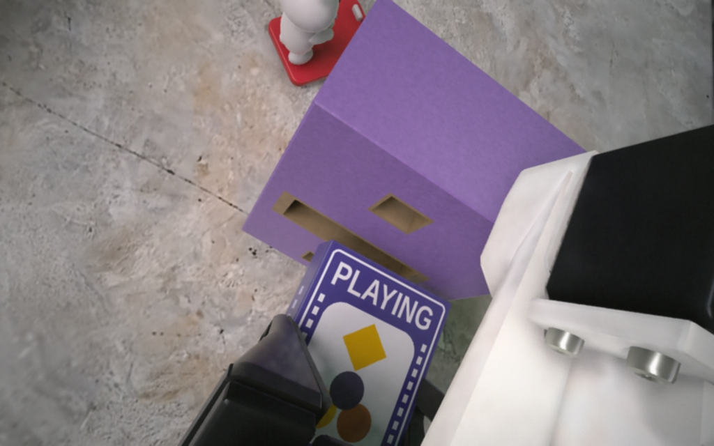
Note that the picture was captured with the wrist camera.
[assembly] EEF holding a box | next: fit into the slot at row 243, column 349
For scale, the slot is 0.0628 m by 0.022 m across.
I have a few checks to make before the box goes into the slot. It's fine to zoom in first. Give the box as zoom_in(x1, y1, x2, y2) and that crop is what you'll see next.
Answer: zoom_in(240, 66, 620, 446)
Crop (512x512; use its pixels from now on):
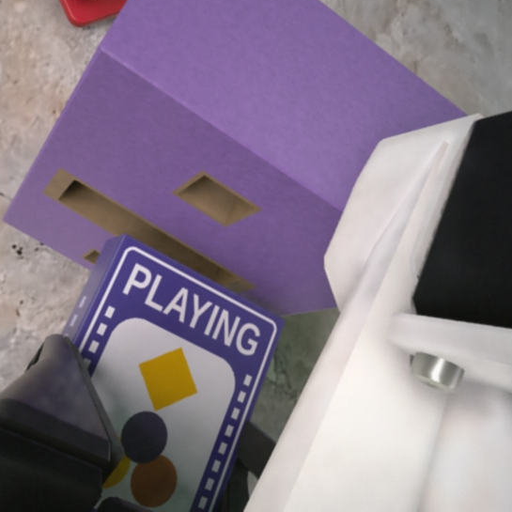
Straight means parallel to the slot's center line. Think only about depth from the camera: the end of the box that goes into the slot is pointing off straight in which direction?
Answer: Toward the camera
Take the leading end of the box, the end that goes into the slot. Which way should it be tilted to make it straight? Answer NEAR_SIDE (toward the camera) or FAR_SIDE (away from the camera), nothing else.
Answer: FAR_SIDE
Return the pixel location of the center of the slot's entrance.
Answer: (148, 239)
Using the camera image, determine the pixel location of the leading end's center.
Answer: (196, 279)
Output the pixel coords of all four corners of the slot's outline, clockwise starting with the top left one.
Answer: (74, 179), (241, 280), (209, 289), (57, 199)
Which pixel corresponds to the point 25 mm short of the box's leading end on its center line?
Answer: (165, 352)
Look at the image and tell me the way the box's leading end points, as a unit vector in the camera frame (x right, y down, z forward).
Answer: [0.40, -0.87, 0.30]
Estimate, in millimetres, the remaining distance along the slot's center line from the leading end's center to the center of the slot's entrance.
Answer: 6 mm
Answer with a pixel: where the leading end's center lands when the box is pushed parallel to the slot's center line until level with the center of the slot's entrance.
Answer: (202, 262)
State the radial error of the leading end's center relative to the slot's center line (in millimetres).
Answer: 20 mm
